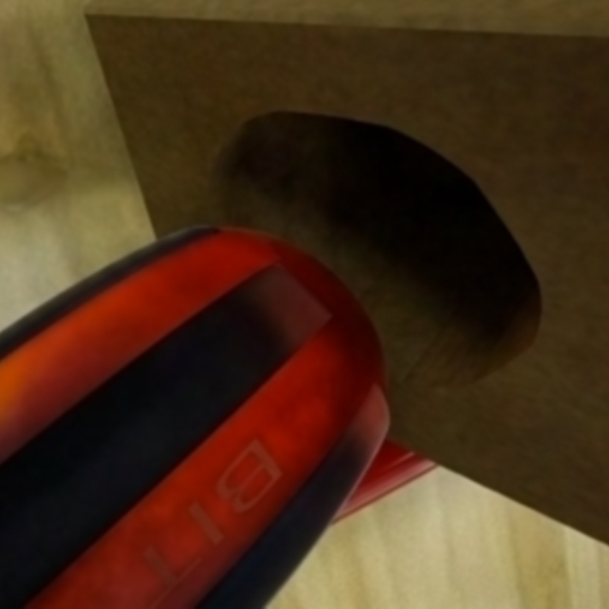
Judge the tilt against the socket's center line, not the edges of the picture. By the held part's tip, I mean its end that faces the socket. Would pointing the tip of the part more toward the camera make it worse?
Yes

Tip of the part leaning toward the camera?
Yes

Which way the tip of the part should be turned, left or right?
It should be turned to the left.
